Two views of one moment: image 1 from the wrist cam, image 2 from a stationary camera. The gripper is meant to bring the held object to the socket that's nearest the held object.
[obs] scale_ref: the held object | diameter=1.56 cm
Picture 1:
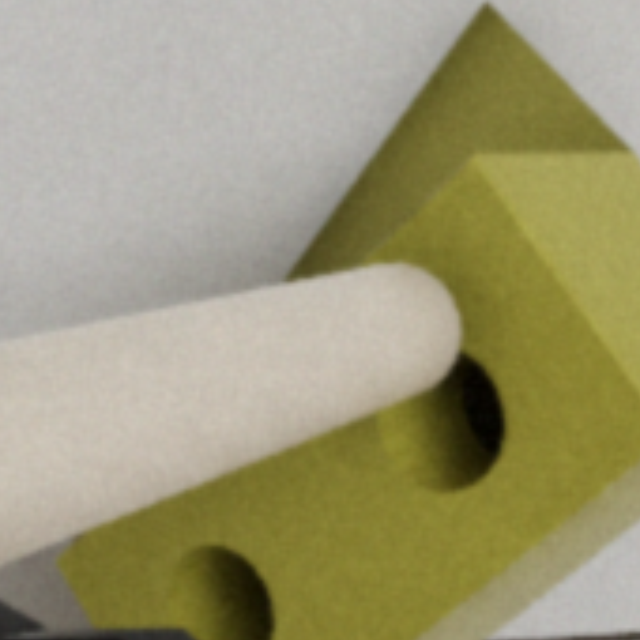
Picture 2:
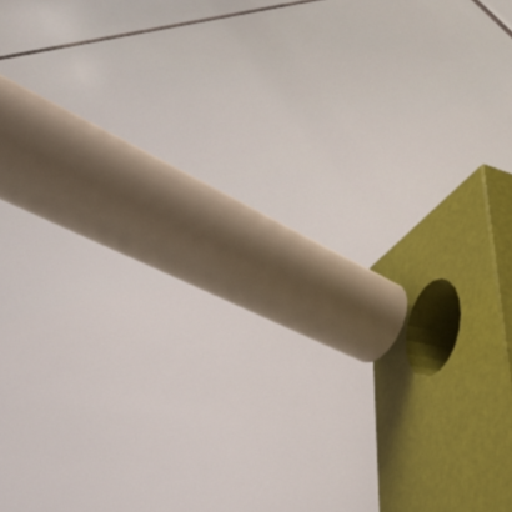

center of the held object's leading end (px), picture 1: (397, 329)
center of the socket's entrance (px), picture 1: (439, 419)
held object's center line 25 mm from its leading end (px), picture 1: (312, 355)
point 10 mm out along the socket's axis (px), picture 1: (393, 430)
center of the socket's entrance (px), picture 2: (431, 327)
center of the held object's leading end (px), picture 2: (379, 323)
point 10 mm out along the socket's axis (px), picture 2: (382, 316)
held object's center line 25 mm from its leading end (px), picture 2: (264, 266)
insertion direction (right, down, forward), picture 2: [0.82, 0.21, 0.53]
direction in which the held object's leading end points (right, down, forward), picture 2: [0.73, 0.41, 0.54]
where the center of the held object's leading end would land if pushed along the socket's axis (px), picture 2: (400, 327)
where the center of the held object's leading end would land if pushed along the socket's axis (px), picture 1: (417, 326)
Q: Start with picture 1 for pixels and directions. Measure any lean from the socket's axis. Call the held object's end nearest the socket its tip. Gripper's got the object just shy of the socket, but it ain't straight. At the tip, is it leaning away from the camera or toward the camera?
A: Away
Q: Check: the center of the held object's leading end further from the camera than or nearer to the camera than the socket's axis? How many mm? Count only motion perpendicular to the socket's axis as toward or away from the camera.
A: 0 mm
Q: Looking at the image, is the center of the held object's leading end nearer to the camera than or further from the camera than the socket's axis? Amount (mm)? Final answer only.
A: 0 mm
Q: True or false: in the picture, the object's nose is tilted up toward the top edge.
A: True
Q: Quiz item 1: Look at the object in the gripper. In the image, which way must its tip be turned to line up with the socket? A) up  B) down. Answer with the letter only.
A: B
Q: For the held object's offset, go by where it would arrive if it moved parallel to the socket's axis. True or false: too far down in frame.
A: False
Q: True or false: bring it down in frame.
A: True
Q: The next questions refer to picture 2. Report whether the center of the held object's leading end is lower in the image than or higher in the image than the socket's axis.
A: lower
